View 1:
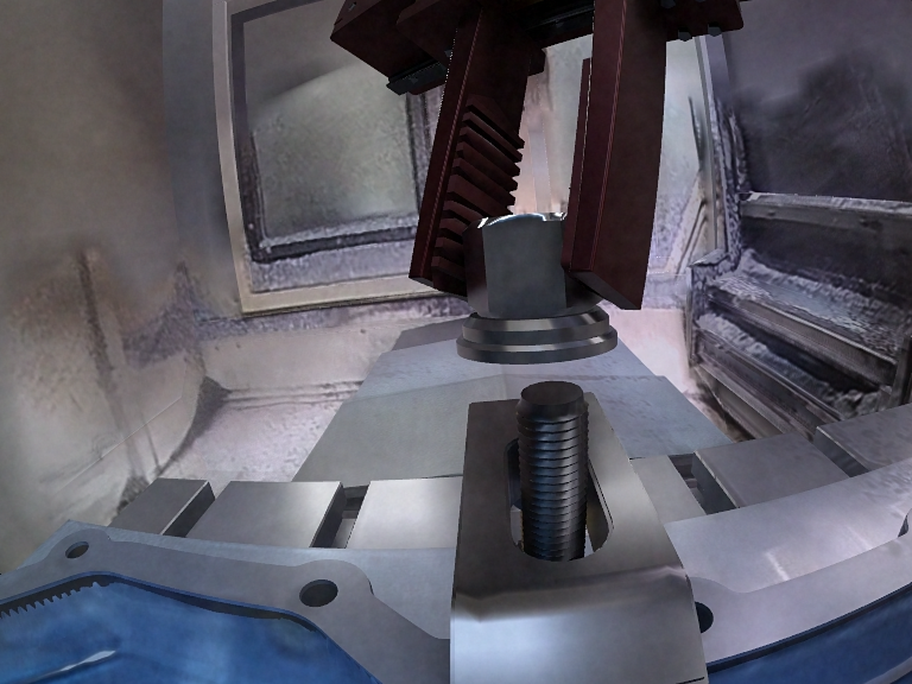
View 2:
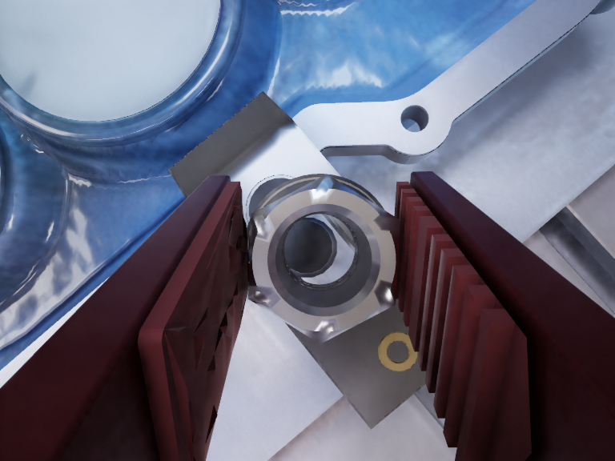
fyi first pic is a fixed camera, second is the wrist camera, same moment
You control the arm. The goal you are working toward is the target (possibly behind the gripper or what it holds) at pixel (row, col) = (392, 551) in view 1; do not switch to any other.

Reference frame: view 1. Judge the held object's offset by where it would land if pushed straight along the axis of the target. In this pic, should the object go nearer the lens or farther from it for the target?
Nearer
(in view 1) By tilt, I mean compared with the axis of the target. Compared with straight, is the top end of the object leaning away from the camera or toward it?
Away
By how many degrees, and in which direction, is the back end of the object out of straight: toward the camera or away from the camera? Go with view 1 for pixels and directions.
6°, away from the camera
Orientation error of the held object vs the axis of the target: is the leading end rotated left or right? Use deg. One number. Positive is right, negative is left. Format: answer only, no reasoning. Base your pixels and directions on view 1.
0
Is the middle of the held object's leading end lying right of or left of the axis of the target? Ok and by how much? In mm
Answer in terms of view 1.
Left, 2.5 mm
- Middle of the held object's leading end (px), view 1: (537, 345)
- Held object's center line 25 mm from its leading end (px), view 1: (528, 218)
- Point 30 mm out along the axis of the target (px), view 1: (542, 240)
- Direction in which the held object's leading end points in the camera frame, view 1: [0.09, 0.98, 0.17]
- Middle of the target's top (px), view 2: (305, 247)
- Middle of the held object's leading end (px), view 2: (319, 249)
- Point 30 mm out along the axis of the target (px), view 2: (295, 241)
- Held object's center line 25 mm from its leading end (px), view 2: (323, 260)
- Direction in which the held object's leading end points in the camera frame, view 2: [0.00, -0.02, 1.00]
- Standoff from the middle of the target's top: 9.2 mm
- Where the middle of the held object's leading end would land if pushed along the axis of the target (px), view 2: (320, 250)
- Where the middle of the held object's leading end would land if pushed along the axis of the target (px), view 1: (539, 387)
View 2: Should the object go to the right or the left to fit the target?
It should go to the left.
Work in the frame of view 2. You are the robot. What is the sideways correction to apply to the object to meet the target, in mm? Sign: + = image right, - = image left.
-3.5 mm
